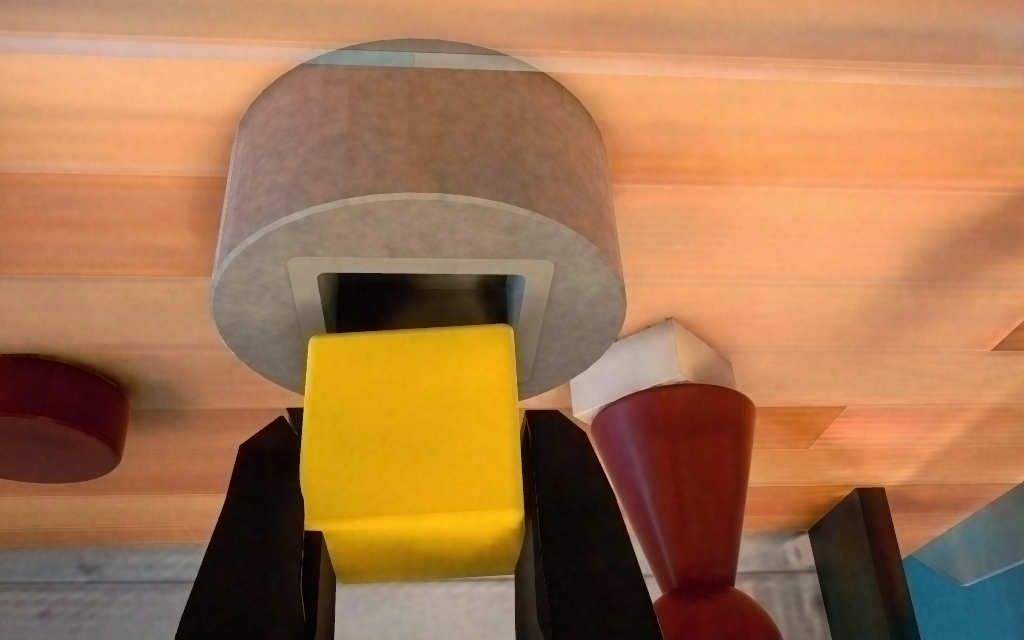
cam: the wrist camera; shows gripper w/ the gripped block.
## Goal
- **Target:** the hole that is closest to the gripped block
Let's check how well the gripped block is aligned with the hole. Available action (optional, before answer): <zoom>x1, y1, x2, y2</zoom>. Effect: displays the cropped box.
<zoom>220, 200, 650, 630</zoom>
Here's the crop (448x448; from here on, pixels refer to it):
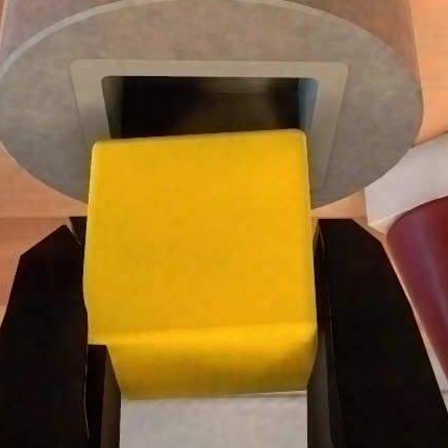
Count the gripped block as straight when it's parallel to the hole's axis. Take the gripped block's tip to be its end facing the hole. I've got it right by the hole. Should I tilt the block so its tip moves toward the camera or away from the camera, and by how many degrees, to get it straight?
Tip away from the camera, 2°
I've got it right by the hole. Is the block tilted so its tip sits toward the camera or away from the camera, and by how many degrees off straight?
Tip toward the camera, 2°
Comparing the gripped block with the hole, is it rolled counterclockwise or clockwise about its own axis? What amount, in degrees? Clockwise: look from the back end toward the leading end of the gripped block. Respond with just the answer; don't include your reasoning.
Counterclockwise, 7 degrees
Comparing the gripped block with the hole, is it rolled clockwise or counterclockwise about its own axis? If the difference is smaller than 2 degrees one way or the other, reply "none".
Counterclockwise
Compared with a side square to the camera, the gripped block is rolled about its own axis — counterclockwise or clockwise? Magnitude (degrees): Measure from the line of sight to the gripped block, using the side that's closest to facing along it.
Counterclockwise, 7 degrees
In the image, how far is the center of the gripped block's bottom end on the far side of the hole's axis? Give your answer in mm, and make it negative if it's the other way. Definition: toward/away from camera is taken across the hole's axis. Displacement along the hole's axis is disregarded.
3
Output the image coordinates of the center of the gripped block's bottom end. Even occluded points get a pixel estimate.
(210, 178)
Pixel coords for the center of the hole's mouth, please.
(211, 133)
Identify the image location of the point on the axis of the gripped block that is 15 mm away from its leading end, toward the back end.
(210, 272)
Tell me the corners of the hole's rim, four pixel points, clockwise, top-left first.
(99, 75), (320, 77), (301, 180), (118, 180)
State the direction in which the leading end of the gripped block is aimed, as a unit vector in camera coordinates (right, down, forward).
[-0.05, -0.86, 0.50]
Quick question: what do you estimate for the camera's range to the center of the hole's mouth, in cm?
14.1 cm
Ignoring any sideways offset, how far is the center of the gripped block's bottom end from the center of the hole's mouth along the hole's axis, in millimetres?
6 mm
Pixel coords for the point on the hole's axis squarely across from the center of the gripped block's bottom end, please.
(210, 169)
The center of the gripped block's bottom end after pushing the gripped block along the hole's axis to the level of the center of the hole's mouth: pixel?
(210, 143)
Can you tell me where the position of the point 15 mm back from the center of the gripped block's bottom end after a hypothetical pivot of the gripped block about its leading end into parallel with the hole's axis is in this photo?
(210, 271)
